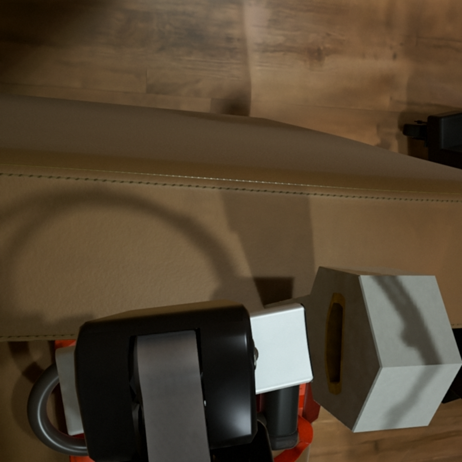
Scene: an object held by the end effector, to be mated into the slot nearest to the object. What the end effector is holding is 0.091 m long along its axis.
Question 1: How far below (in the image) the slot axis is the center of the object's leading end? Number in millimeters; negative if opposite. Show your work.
Leading end at [306, 341], slot at [333, 343]
Gap along the axis ≈ 22.4 mm
Pushed straight in, it lands at [359, 339]
Its miss has a component of 2.5 px toward the top of the picture
Scale that way ≈ 2.48 px/mm
Offset = 2.5 / 2.48 = 1.0 mm
Final answer: -1.0
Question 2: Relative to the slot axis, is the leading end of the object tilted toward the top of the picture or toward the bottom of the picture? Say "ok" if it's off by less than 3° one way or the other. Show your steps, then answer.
Leading end at [306, 341]
50 mm back along its center line: [177, 368]
If it were straight, that would be at [177, 345]
The difference has a component of 22.8 px toward the bottom of the picture
At about 2.87 px/mm, that's 22.8 / 2.87 = 7.9 mm
Its rear end leans asin(7.9 / 50) = 9° that way, so its leading end points toward the top of the picture
Final answer: Up
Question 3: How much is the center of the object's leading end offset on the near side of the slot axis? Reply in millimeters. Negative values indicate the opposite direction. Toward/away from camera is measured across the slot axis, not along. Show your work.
Leading end at [306, 341], slot at [333, 343]
Gap along the axis ≈ 22.4 mm
Pushed straight in, it lands at [359, 339]
Its miss has a component of 25.3 px to the near side
Scale that way ≈ 1.19 px/mm
Offset = 25.3 / 1.19 = 21.3 mm
Final answer: 21.3
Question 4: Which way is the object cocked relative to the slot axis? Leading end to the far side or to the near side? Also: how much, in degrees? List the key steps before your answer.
If it were straight, the object would be seen about 65° from end-on
It's seen about 73° from end-on
Its rear end leans 73 - 65 = 8° to the far side, so its leading end points to the near side
Final answer: 8° to the near side
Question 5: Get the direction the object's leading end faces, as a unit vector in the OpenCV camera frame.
[0.97, -0.15, 0.20]
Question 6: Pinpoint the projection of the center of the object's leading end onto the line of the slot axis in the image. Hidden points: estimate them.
[285, 344]
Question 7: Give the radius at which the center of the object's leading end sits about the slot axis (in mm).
21.3
